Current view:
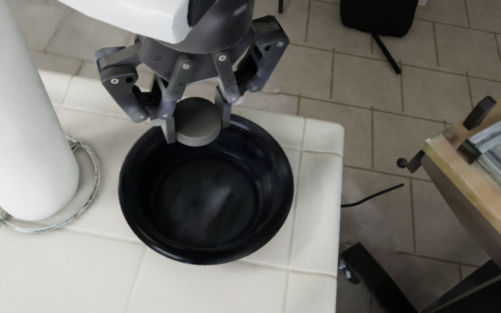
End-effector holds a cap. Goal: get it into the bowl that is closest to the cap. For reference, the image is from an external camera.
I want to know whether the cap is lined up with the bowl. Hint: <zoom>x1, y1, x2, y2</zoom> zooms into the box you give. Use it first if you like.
<zoom>50, 13, 350, 313</zoom>
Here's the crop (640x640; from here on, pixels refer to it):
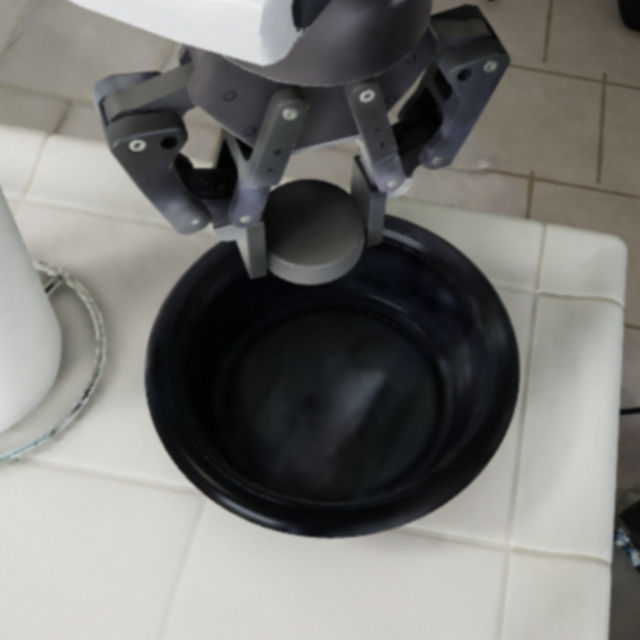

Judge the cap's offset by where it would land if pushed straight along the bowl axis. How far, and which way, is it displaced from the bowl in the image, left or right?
11.1 mm left

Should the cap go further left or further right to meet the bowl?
right

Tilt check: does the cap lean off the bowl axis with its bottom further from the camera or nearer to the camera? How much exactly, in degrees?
0 degrees

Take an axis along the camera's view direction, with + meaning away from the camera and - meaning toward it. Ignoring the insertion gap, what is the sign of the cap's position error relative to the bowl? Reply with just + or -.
+

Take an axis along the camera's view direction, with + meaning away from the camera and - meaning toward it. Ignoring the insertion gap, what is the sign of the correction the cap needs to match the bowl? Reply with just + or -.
-

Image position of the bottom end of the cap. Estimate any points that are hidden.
(309, 239)

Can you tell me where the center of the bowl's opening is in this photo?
(334, 349)

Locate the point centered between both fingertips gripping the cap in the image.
(309, 244)

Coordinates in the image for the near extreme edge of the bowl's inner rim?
(336, 503)

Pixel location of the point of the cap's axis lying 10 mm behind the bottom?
(309, 225)

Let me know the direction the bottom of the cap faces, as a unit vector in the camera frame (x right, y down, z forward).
[-0.10, 0.52, 0.85]

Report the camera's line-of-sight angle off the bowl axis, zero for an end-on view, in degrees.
29

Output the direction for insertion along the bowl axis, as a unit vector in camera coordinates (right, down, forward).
[-0.09, 0.52, 0.85]

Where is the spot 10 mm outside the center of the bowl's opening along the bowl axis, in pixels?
(335, 339)

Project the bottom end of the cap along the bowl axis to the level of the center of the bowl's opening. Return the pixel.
(311, 330)
